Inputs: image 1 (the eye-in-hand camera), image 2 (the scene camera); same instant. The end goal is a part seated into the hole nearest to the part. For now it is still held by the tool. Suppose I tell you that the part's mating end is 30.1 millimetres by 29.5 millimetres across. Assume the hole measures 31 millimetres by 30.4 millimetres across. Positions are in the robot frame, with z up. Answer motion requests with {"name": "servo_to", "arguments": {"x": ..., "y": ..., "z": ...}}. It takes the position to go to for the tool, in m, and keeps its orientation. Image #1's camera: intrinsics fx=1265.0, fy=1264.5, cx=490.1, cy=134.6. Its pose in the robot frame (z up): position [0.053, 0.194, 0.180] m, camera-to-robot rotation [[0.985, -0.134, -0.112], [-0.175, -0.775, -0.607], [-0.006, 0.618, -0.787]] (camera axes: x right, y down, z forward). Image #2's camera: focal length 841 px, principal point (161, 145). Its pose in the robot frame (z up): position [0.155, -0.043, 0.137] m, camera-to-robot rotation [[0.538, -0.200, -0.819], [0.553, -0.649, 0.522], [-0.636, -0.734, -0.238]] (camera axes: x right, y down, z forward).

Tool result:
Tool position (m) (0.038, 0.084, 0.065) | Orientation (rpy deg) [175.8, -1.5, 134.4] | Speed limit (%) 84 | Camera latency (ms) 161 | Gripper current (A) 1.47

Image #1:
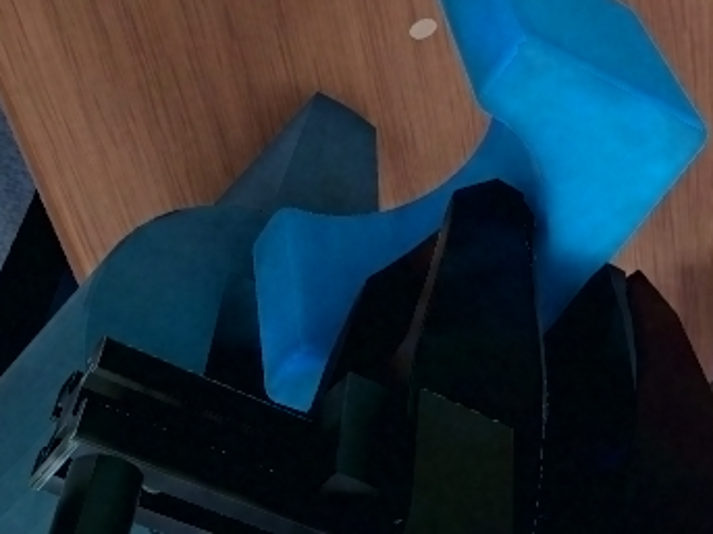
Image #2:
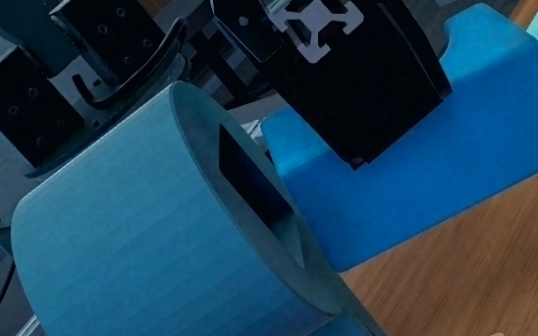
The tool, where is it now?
(0.038, 0.084, 0.065)
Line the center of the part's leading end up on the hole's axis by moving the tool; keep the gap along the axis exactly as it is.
{"name": "servo_to", "arguments": {"x": 0.037, "y": 0.085, "z": 0.070}}
